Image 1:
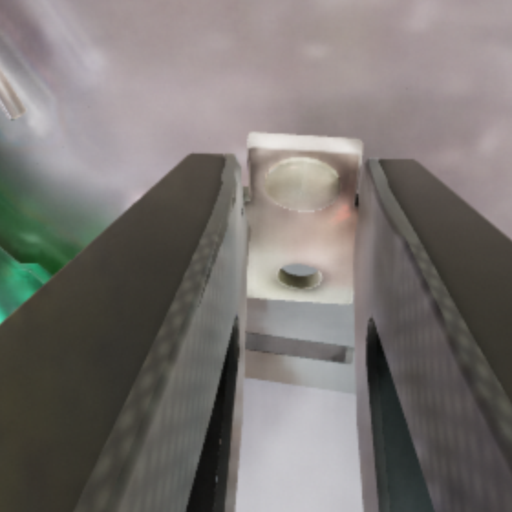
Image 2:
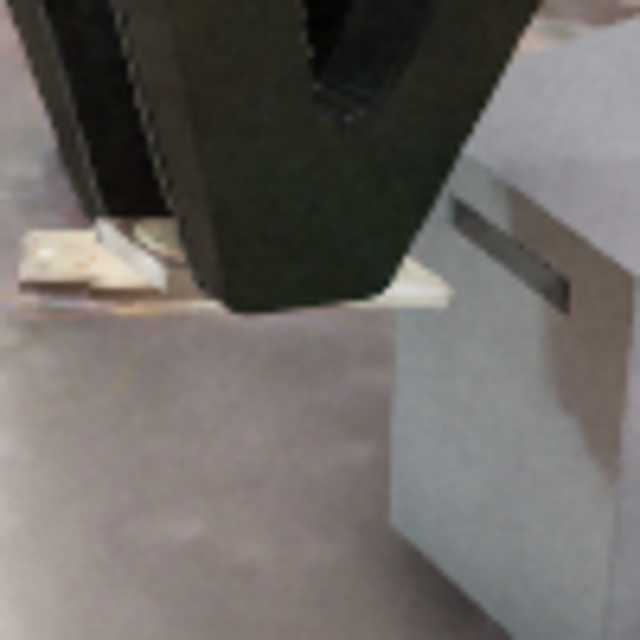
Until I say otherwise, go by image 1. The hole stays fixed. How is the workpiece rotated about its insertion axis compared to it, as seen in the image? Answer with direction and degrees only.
counterclockwise 7 degrees

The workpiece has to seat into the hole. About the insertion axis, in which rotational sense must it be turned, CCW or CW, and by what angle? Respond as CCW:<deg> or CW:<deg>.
CW:7

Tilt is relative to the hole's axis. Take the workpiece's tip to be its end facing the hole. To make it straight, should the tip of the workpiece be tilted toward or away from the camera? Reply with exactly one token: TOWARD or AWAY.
TOWARD

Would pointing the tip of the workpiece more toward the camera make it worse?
No

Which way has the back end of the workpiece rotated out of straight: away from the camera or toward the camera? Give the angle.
Toward the camera, 22°

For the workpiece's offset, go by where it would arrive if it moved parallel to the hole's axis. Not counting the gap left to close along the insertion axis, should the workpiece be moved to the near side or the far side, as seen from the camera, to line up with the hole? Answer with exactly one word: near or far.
far
